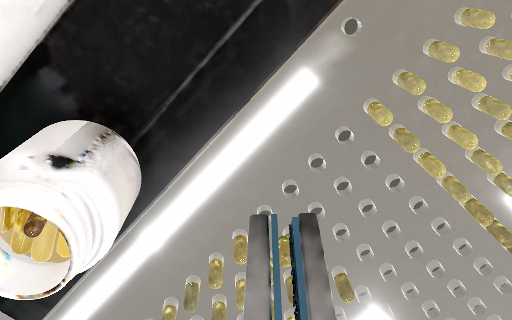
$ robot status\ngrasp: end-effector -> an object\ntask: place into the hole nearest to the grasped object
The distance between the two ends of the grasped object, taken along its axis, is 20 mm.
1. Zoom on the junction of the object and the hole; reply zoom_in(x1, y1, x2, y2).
zoom_in(200, 170, 340, 310)
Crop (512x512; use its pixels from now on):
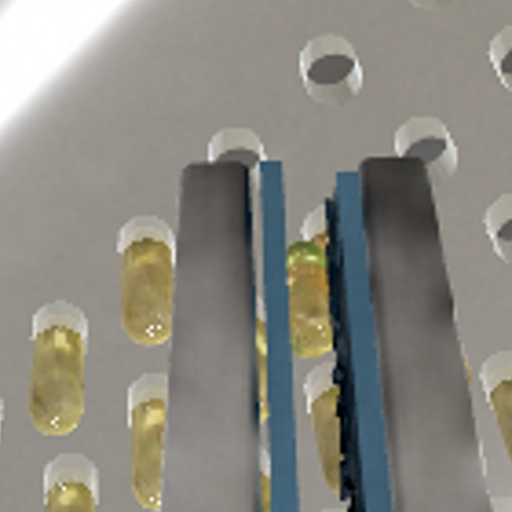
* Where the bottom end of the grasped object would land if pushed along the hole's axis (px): (281, 155)
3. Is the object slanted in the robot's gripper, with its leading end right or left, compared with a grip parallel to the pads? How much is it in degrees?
0 degrees
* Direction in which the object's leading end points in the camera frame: [0.03, -0.18, 0.98]
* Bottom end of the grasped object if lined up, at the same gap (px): (255, 279)
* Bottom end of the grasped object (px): (303, 259)
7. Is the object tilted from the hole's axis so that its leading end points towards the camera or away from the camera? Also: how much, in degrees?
11 degrees away
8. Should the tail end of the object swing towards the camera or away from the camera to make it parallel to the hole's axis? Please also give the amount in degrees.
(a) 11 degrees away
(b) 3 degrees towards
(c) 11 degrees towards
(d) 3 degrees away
a
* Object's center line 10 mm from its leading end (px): (306, 297)
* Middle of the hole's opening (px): (238, 172)
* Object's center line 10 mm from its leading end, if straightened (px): (314, 314)
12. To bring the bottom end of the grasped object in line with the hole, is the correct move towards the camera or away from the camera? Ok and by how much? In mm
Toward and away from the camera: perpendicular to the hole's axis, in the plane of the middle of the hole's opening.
1.2 mm away
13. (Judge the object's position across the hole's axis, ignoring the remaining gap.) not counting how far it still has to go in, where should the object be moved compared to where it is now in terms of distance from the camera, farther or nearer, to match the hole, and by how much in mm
farther, 1.2 mm
